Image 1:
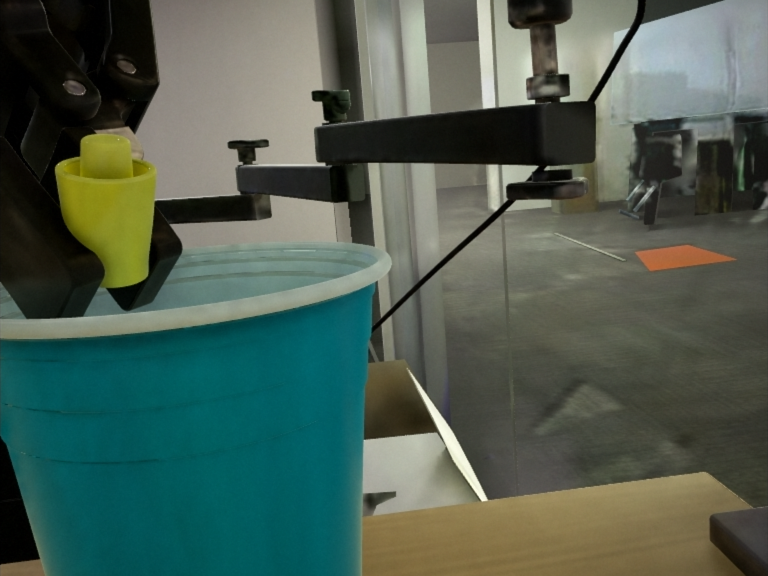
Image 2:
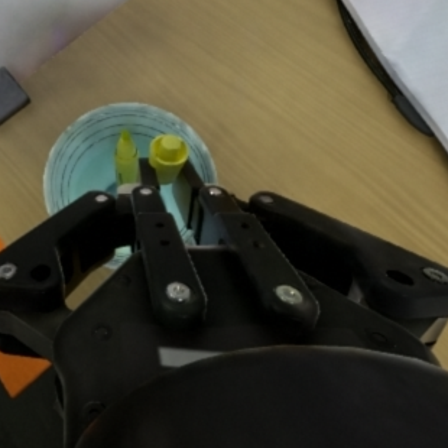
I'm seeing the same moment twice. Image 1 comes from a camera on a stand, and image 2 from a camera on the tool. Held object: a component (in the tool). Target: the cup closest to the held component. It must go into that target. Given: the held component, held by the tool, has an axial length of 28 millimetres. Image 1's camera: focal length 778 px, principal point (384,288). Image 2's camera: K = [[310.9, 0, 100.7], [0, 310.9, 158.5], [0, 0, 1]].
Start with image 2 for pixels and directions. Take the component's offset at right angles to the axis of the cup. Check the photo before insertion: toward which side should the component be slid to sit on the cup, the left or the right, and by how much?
The left, 18.5 mm
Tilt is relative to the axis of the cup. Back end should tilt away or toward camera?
toward
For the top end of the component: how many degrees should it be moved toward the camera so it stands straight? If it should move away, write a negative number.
+16°
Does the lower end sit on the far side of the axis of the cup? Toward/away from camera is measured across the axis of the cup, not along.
yes
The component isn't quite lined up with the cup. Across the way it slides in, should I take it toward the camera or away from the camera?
toward
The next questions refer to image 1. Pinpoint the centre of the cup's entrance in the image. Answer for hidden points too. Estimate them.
(177,272)
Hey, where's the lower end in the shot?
(110,273)
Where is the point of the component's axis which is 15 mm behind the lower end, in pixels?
(108,203)
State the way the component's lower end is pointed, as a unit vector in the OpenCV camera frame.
[-0.10, 0.91, 0.40]
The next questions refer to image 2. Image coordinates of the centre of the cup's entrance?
(127,179)
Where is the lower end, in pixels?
(162,173)
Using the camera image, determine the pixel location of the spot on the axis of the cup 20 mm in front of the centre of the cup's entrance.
(126,168)
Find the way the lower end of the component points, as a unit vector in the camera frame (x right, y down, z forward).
[0.01, 0.56, 0.83]
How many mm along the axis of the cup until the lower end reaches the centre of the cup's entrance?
3.3 mm
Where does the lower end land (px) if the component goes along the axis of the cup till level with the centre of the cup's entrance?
(162,175)
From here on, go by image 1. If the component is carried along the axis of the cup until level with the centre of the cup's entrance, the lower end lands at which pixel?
(113,288)
